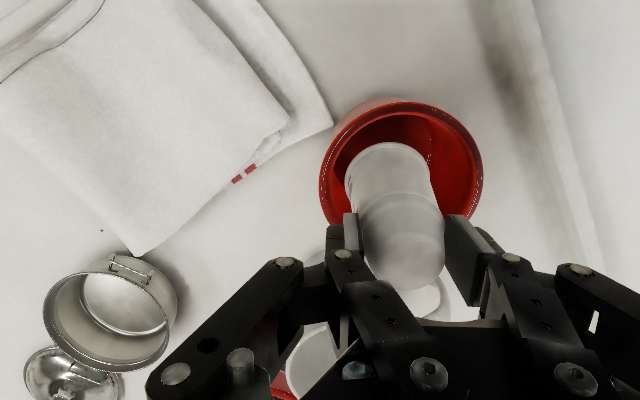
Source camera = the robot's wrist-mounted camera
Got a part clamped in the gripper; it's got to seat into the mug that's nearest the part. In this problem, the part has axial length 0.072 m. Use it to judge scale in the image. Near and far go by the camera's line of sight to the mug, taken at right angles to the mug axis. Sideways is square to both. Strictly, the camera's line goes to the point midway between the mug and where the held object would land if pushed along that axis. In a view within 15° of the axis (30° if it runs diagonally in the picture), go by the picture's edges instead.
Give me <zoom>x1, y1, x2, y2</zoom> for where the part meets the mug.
<zoom>210, 10, 490, 290</zoom>
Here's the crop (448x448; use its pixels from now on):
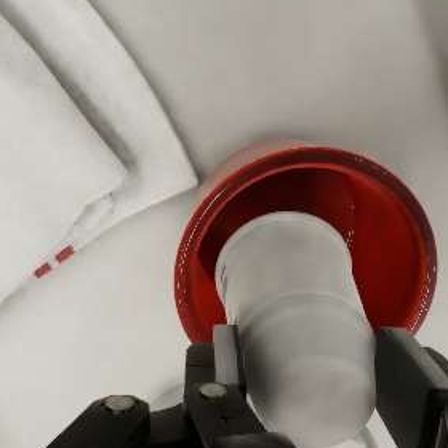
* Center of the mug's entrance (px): (303, 282)
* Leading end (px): (282, 273)
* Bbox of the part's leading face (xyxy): [215, 210, 350, 329]
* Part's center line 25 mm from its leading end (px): (292, 311)
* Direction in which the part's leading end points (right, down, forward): [0.03, -0.51, 0.86]
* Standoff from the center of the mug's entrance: 4 mm
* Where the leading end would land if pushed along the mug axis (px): (280, 269)
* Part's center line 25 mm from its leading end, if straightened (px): (294, 300)
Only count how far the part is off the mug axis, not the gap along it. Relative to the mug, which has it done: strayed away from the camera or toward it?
toward
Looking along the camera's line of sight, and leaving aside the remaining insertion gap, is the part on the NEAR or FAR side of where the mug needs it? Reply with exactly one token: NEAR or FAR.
NEAR
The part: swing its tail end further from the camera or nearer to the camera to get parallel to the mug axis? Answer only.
Nearer
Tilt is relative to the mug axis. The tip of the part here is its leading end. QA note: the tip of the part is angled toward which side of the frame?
Right
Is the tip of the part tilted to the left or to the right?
The tip is tilted to the right.
